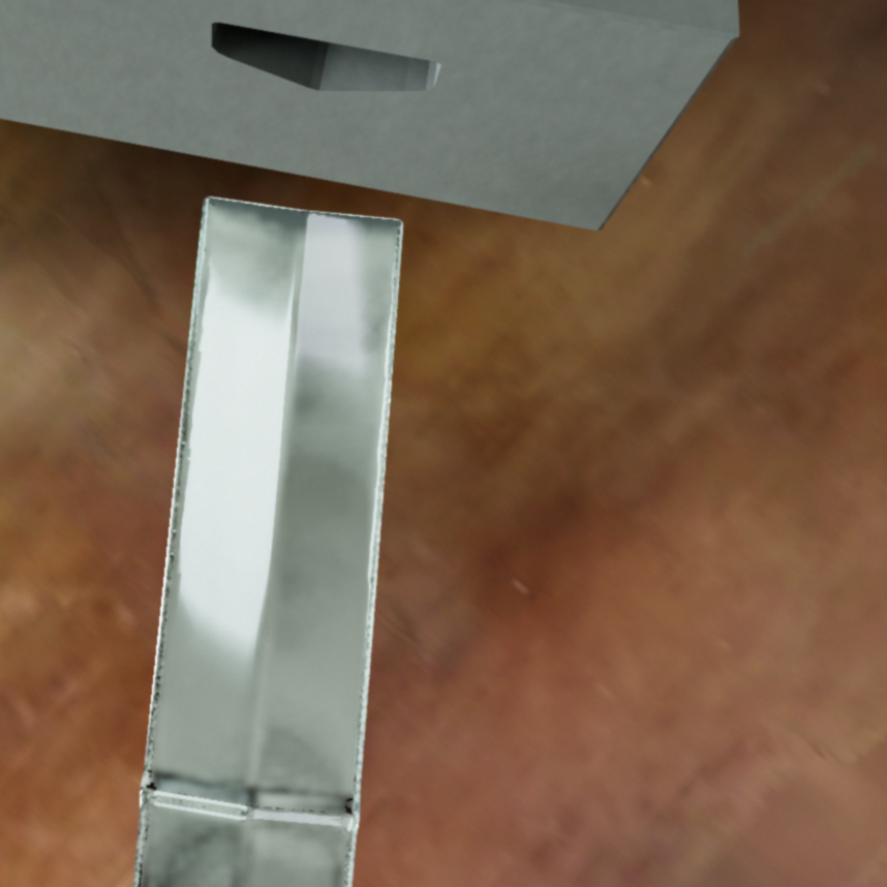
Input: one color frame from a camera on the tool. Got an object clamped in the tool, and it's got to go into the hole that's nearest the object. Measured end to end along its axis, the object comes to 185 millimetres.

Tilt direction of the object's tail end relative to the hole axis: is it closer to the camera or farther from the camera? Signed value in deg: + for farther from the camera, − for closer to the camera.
-10
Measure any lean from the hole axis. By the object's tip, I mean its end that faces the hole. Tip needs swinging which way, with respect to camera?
Toward the camera.
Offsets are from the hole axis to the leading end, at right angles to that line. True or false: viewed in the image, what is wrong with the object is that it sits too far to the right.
True
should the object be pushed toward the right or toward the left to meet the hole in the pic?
toward the left
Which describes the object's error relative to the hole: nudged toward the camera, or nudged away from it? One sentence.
It's nudged away from the camera.
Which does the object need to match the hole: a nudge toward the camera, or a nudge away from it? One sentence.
It needs a nudge toward the camera.
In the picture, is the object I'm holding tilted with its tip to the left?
Yes
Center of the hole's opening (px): x=321, y=66
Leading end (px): x=302, y=210
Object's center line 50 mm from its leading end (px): x=252, y=803
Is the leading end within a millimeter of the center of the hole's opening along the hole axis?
No
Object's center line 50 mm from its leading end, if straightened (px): x=184, y=806
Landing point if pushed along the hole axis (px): x=326, y=87
